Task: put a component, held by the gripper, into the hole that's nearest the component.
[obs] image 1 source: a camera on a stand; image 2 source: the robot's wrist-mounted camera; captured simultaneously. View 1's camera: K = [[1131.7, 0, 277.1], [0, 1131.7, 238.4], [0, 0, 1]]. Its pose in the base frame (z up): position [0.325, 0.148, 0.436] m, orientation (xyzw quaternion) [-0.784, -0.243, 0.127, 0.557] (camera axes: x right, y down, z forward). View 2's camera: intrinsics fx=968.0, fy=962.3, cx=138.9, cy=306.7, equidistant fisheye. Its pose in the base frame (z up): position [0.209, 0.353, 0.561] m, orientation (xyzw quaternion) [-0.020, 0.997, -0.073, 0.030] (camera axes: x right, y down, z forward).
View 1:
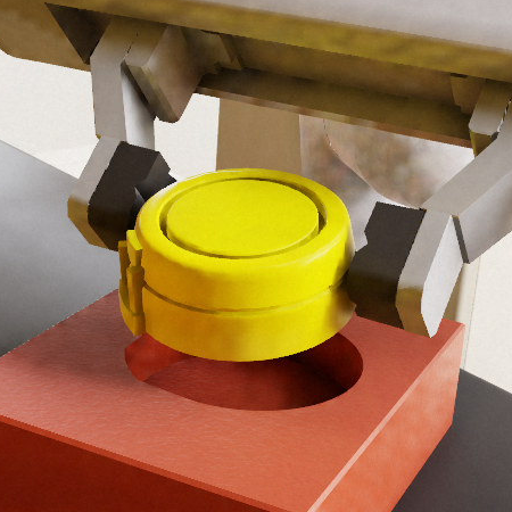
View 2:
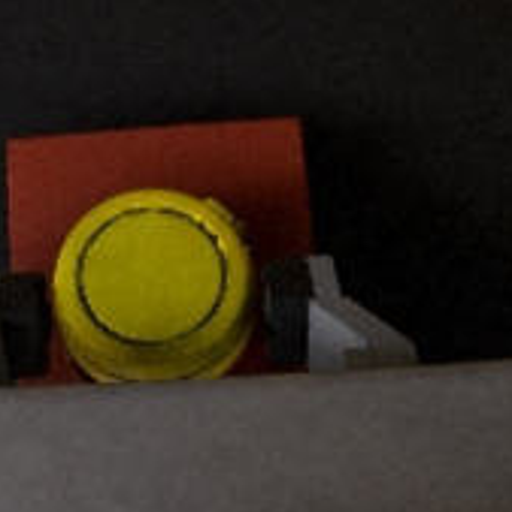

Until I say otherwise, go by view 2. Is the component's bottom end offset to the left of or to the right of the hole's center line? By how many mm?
right, 2.1 mm
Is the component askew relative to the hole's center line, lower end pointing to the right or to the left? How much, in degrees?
right, 0.8 degrees
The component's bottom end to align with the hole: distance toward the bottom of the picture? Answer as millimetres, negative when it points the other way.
-0.1
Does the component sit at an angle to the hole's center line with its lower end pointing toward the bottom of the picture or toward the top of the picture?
down
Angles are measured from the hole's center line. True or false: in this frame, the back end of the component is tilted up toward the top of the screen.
True
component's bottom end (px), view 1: (239, 296)
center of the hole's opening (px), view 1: (244, 355)
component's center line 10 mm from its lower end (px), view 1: (237, 253)
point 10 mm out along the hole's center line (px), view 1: (247, 309)
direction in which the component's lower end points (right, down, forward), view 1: [0.01, 0.86, 0.51]
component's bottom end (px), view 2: (160, 300)
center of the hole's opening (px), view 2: (152, 307)
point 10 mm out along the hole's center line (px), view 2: (151, 301)
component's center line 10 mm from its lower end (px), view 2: (157, 284)
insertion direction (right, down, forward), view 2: [0.06, 0.15, 0.99]
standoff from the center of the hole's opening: 12.0 mm
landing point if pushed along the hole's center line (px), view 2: (161, 307)
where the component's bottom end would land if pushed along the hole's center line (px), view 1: (235, 352)
